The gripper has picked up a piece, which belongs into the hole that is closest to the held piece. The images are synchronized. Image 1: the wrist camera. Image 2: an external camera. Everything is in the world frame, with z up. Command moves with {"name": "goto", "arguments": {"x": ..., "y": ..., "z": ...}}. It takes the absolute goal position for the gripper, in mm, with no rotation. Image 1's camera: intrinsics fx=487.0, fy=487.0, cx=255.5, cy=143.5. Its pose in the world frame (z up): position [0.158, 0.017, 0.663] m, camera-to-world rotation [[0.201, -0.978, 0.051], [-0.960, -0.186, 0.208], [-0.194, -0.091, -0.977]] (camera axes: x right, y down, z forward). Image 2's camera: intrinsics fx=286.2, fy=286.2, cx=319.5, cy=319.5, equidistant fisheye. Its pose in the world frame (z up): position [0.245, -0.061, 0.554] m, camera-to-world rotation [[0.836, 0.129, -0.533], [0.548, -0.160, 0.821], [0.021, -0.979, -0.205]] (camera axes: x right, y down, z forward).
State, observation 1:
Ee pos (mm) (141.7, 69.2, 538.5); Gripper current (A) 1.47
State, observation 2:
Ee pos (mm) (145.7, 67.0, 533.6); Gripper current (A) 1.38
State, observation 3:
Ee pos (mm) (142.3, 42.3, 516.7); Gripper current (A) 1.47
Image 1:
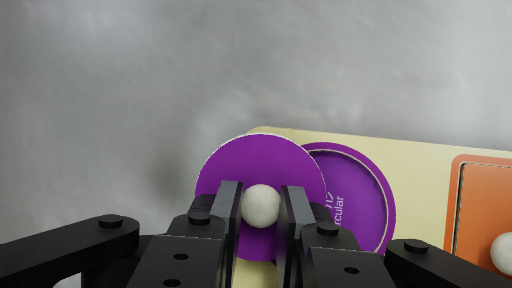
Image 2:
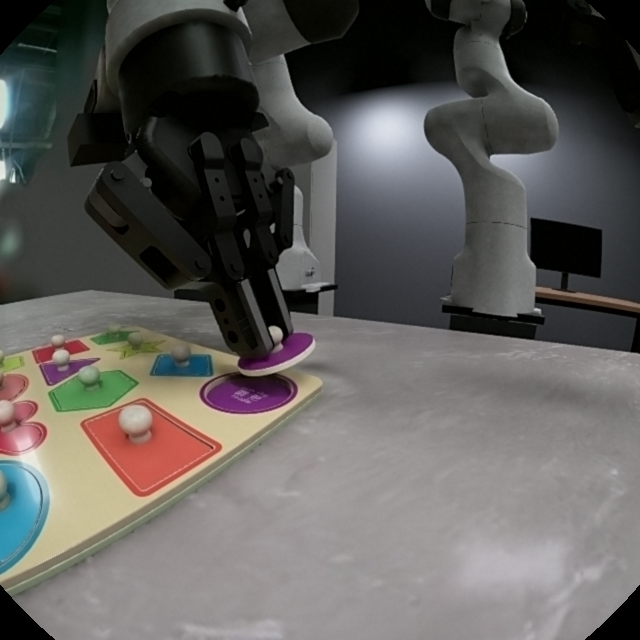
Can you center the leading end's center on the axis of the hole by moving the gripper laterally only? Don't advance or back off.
{"name": "goto", "arguments": {"x": 140.5, "y": 22.3, "z": 516.7}}
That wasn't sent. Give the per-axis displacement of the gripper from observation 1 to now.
(0.6, -26.9, -21.8)
